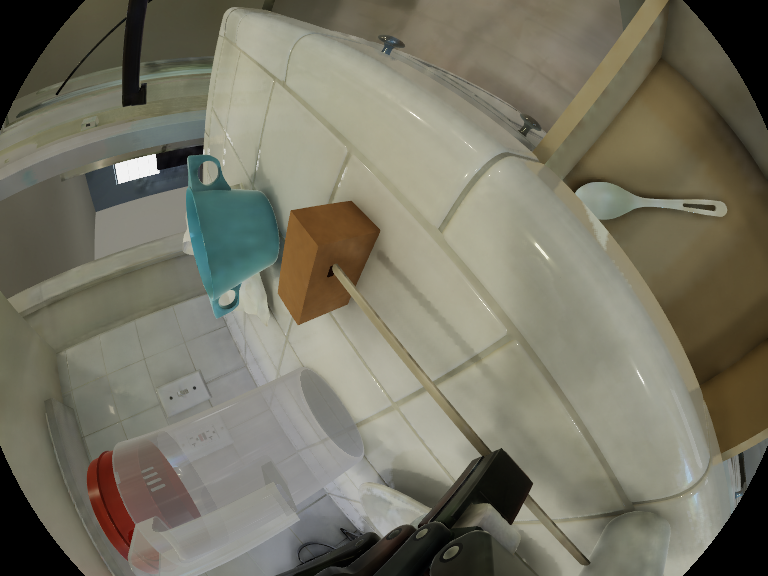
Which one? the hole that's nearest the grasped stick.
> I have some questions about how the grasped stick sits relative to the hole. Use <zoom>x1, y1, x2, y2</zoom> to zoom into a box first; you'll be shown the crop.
<zoom>300, 210, 400, 310</zoom>
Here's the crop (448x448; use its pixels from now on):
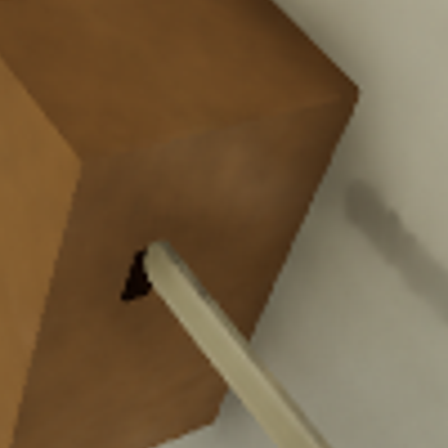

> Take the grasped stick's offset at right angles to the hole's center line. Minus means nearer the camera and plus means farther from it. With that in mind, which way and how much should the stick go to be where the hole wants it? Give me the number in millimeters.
+8.0 mm

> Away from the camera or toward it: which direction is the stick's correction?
Away from the camera.

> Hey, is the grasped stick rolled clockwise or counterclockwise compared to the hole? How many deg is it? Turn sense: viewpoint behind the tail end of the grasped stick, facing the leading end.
Unclear from this view: somewhere between 22 degrees clockwise and 15 degrees counterclockwise. A closer look or another angle would help.
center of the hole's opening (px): (142, 273)
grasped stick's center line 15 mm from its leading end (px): (237, 362)
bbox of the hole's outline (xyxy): [120, 245, 165, 301]
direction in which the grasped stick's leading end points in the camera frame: [-0.60, -0.71, 0.36]
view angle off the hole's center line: 61 degrees
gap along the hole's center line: 3.2 mm
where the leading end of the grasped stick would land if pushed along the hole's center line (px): (134, 230)
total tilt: 1 degree
